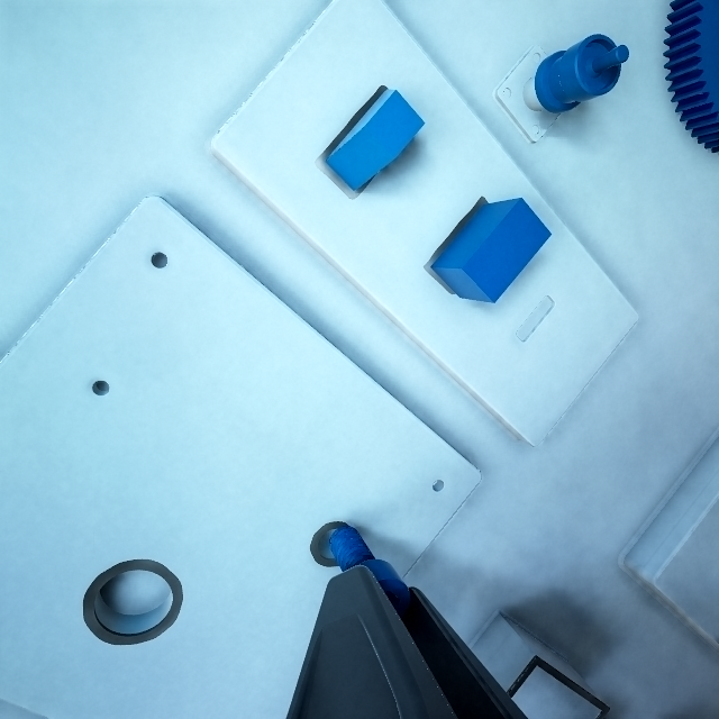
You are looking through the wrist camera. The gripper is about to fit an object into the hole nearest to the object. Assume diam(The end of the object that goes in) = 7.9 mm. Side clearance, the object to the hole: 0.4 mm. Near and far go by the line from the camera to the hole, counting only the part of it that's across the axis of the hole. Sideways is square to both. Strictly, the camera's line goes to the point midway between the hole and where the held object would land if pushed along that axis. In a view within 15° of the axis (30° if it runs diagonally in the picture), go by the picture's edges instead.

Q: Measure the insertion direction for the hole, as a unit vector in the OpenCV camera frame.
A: [-0.30, -0.18, 0.94]
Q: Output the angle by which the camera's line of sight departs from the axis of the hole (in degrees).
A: 33
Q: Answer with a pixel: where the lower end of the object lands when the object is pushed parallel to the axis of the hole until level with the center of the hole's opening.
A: (338, 530)
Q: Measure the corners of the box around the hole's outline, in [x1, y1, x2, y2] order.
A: [317, 529, 350, 560]
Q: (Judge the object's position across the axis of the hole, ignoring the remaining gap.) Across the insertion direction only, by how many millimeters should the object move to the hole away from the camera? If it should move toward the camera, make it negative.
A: +3.0 mm
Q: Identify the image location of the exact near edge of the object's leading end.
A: (337, 527)
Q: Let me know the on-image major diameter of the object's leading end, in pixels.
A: 33
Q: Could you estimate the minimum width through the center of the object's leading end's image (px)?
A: 27
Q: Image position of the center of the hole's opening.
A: (334, 544)
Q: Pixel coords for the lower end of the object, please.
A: (343, 539)
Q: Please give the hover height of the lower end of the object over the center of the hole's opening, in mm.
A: 4.8
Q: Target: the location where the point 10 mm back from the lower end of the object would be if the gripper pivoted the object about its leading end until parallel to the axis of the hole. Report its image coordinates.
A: (355, 561)
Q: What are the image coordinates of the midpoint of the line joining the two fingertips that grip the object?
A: (372, 581)
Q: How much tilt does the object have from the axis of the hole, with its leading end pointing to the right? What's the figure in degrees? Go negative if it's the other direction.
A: -1
